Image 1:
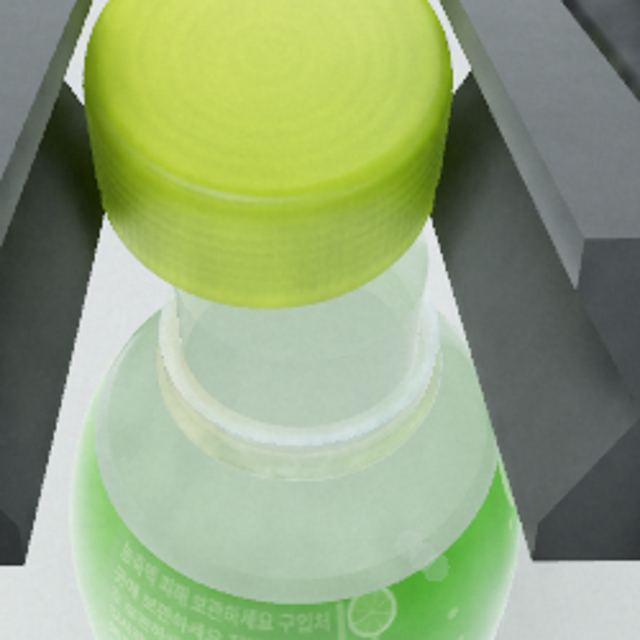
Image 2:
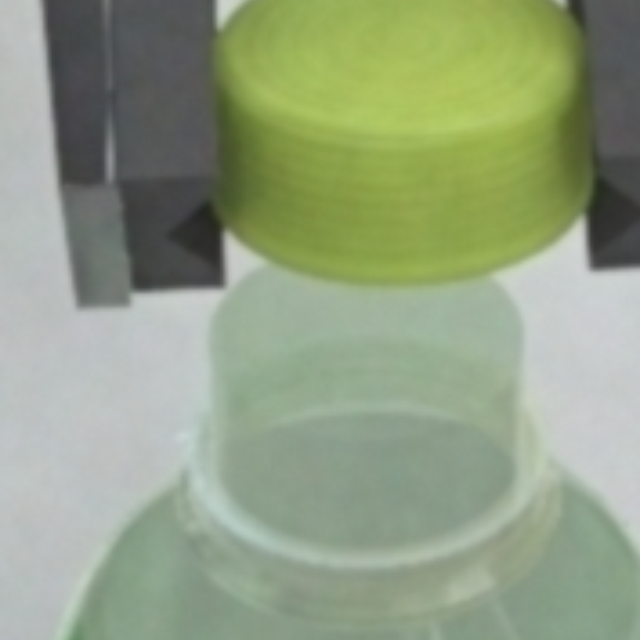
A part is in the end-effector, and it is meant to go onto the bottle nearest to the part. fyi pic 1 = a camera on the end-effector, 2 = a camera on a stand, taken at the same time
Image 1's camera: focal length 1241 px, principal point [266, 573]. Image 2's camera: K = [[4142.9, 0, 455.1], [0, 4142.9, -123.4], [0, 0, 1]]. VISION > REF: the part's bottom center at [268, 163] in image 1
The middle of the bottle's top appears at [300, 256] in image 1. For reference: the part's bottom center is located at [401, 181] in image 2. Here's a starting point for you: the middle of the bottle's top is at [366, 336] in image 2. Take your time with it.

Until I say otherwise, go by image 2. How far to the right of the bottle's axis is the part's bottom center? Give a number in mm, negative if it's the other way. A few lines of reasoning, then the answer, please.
Bottom at [401, 181], bottle at [366, 336]
Gap along the axis ≈ 14.2 mm
Pushed straight on, it lands at [402, 321]
Its miss has a component of 37.1 px to the right
Scale that way ≈ 12.35 px/mm
Offset = 37.1 / 12.35 = 3.0 mm
=> 3.0
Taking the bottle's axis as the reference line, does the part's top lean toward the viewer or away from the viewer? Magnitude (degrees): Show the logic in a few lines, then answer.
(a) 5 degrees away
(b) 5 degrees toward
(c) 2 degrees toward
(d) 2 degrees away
If it were straight, the part would be seen about 53° from end-on
It's seen about 58° from end-on
Its top leans 58 - 53 = 5° away from the viewer, so its bottom points toward the viewer
=> a
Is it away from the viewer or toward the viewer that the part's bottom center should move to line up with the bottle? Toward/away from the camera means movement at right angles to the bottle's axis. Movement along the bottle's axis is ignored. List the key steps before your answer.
Image 2: bottom at [401, 181], bottle at [366, 336]
Image 1: bottom at [268, 163], bottle at [300, 256]
Let g be the gap along the axis, d the offset away from image 2's camera, and s the offset to the right in image 2
s ≈ 3.0 mm
In image 2 it looks 12.1 mm out along the axis: 0.78 g + 0.63 d = 12.1
In image 1 it looks 7.9 mm out along the axis: 0.65 g - 0.76 d = 7.9
Solving: g = 14.1 mm, d = 1.7 mm
=> toward
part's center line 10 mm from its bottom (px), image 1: [267, 80]
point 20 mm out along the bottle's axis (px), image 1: [303, 97]
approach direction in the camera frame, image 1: [0.01, 0.45, 0.89]
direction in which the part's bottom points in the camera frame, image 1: [0.00, 0.36, 0.93]
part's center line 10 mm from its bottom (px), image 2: [398, 72]
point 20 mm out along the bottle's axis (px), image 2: [362, 136]
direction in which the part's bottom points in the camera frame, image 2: [0.01, 0.89, 0.47]
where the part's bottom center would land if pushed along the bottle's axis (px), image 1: [269, 269]
